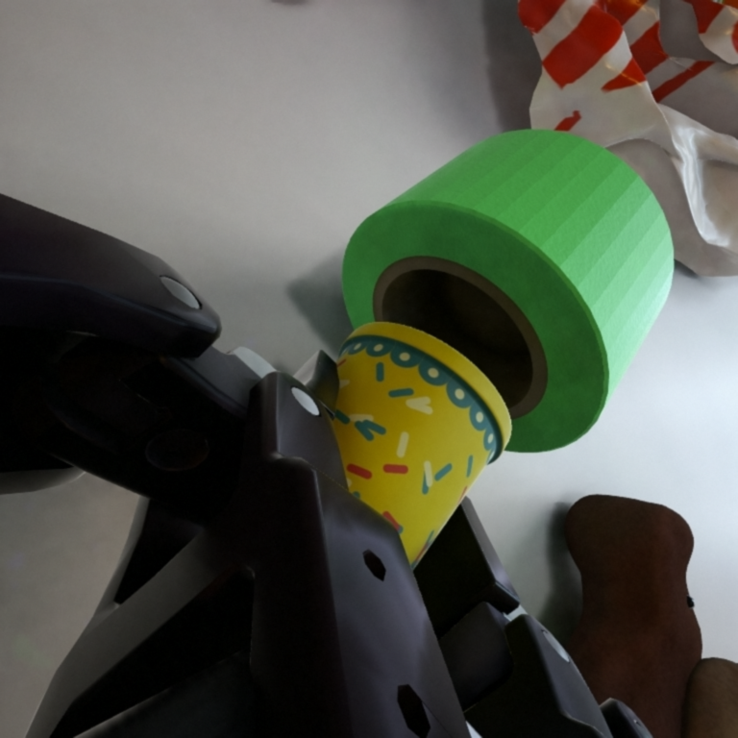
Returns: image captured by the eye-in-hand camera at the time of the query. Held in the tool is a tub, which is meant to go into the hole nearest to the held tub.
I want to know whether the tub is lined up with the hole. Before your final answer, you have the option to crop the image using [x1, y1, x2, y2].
[250, 130, 700, 580]
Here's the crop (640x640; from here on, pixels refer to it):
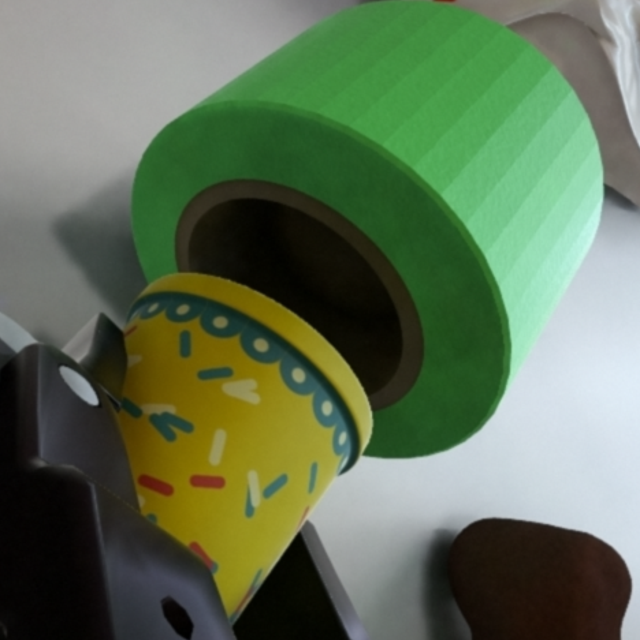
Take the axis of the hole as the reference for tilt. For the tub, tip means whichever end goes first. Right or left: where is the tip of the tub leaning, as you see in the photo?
left
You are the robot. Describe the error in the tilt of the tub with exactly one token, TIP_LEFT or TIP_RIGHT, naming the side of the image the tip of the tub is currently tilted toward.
TIP_LEFT
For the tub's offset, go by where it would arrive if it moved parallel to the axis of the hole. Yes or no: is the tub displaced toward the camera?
Yes
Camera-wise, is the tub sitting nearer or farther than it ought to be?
nearer
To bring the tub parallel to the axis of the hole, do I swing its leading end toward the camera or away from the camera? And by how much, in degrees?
away, 1°
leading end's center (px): [246, 372]
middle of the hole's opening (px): [284, 307]
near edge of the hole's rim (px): [346, 237]
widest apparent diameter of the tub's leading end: 269 px
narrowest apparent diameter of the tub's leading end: 131 px
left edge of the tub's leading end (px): [143, 293]
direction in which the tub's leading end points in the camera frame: [0.57, -0.68, 0.46]
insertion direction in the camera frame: [0.64, -0.61, 0.47]
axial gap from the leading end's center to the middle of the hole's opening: 18.4 mm
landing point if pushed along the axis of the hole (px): [301, 313]
